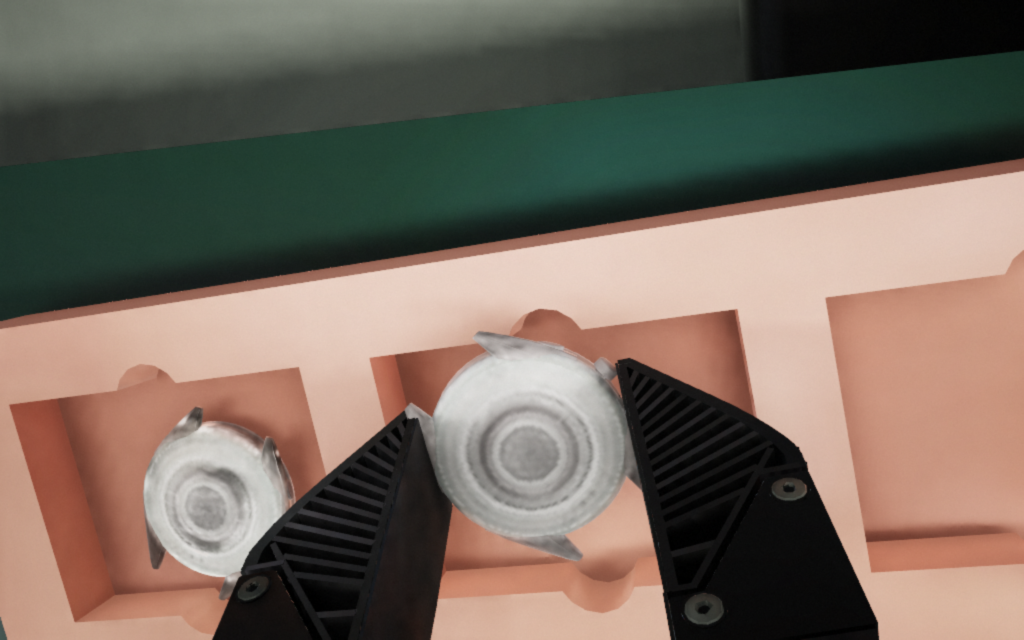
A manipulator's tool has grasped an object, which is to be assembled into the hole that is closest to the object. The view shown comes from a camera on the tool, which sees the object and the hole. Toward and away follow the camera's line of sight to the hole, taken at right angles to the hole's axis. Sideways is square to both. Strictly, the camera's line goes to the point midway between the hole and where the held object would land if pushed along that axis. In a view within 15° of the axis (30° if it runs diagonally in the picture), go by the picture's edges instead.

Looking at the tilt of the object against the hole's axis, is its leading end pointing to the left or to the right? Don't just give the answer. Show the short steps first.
Leading end at (531, 434)
10 mm back along its center line: (529, 453)
If it were straight, that would be at (521, 448)
The difference has a component of 8.5 px to the right
At about 4.99 px/mm, that's 8.5 / 4.99 = 1.7 mm
Its rear end leans asin(1.7 / 10) = 10° that way, so its leading end points to the left
So: left

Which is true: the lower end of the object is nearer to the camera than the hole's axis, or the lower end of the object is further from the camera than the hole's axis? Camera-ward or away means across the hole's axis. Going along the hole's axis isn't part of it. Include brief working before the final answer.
Leading end at (531, 434), hole at (570, 463)
Gap along the axis ≈ 12.0 mm
Pushed straight in, it lands at (540, 420)
Its miss has a component of 22.5 px nearer to the camera
Scale that way ≈ 4.2 px/mm
Offset = 22.5 / 4.2 = 5.4 mm
So: nearer
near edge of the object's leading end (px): (576, 351)
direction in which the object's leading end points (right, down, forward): [0.06, -0.23, 0.97]
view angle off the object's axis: 21 deg
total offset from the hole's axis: 11.9 mm
